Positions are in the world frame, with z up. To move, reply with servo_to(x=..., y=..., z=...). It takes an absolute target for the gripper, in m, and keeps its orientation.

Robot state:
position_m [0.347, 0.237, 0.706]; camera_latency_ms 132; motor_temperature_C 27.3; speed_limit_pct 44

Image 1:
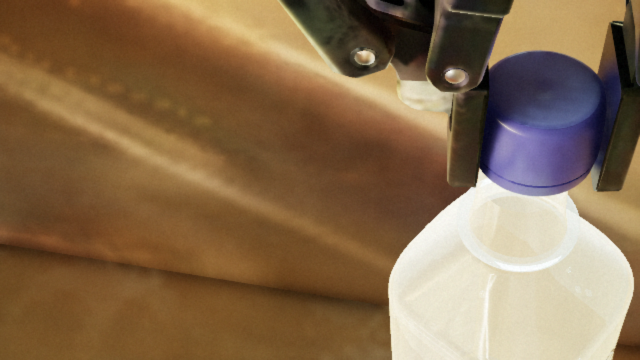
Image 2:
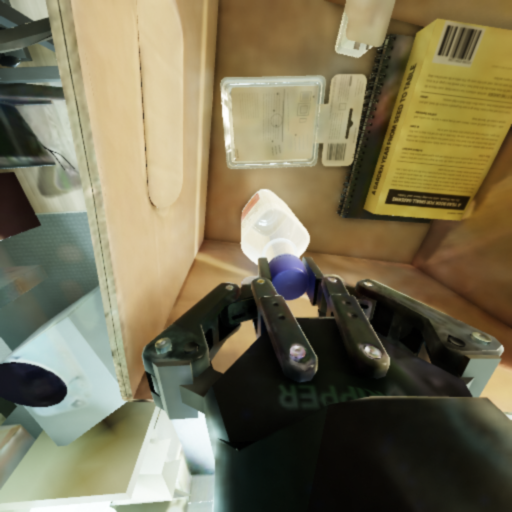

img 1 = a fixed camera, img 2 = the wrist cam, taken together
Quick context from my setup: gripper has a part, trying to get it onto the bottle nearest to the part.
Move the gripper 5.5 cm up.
servo_to(x=0.347, y=0.237, z=0.761)

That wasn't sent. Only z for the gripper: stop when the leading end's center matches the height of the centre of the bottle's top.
servo_to(x=0.347, y=0.237, z=0.693)
